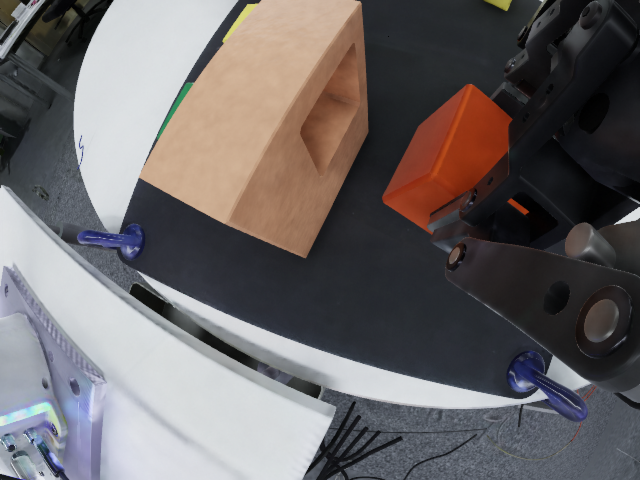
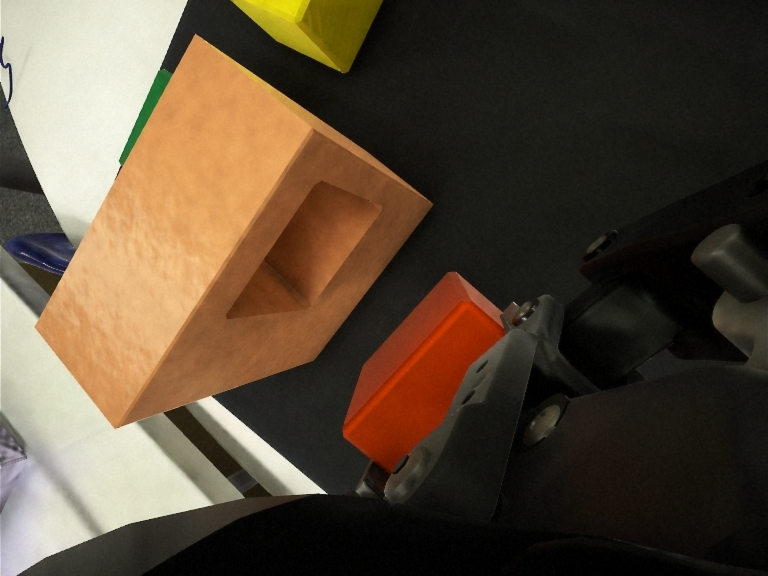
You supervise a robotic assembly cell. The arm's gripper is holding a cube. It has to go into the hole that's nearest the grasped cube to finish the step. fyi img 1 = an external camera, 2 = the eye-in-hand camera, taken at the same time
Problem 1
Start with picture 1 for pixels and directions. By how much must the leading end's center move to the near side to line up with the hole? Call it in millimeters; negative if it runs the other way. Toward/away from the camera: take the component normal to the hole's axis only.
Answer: -1.7
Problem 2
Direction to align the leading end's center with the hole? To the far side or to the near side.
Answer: Far side
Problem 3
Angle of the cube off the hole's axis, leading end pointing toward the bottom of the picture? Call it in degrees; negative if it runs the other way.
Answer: -12
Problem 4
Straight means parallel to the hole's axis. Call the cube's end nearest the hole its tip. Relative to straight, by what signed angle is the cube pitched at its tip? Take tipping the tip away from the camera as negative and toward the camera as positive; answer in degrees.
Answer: +15°
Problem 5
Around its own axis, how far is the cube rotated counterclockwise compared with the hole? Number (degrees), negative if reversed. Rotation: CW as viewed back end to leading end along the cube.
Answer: -3
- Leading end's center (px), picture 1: (422,143)
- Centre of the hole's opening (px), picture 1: (336,114)
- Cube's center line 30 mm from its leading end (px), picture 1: (473,182)
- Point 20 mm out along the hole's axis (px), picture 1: (377,128)
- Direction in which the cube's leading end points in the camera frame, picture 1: [-0.86, -0.50, -0.11]
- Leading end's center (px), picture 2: (402,339)
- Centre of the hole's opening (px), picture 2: (312,256)
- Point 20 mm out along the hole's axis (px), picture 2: (355,295)
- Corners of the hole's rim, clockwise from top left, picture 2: (318,178), (384,207), (309,309), (222,319)
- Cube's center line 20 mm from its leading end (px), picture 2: (450,381)
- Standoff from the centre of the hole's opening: 41.3 mm
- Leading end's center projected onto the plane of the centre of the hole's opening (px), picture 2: (310,255)
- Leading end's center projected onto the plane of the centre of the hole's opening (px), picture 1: (336,111)
